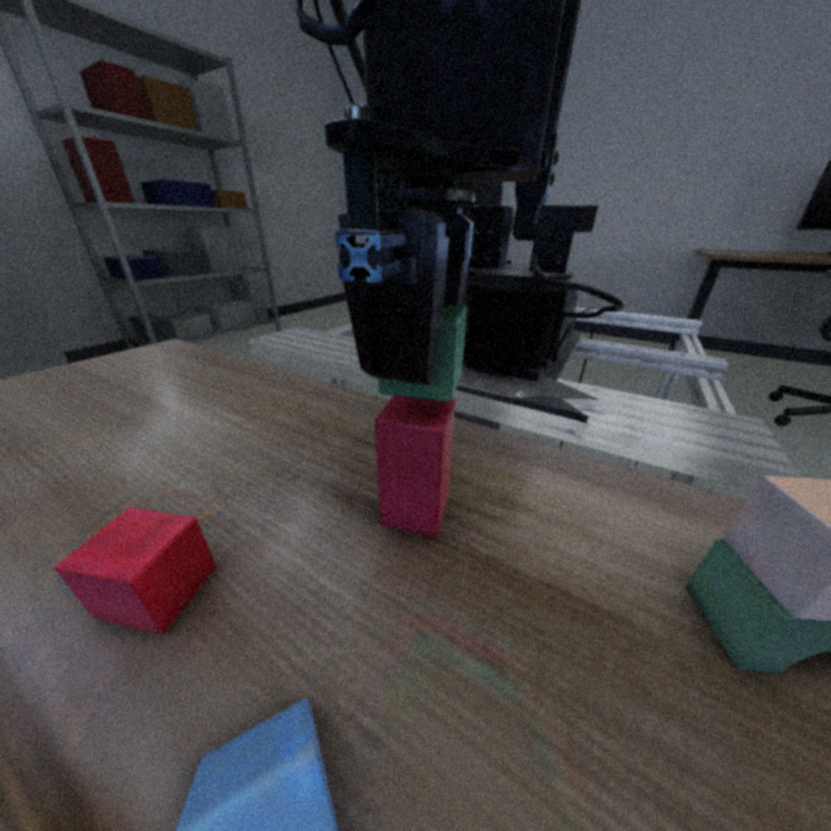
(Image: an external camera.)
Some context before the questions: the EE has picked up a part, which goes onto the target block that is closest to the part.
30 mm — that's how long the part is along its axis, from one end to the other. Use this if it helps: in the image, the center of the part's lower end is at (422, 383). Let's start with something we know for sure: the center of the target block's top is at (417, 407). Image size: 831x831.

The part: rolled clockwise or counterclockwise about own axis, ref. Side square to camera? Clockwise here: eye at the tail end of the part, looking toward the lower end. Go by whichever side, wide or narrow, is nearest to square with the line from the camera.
clockwise

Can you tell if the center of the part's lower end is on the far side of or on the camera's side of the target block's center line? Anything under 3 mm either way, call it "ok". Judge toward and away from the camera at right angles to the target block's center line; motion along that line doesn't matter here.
ok

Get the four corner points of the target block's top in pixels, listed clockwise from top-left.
(395, 390), (456, 397), (444, 429), (373, 419)

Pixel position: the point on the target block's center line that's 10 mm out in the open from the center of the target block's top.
(417, 386)

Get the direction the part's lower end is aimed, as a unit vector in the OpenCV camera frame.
[-0.01, 0.87, 0.50]

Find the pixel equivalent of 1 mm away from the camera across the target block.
1.1

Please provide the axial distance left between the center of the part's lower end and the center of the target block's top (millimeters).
10.9 mm

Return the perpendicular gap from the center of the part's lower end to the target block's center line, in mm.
2.6 mm
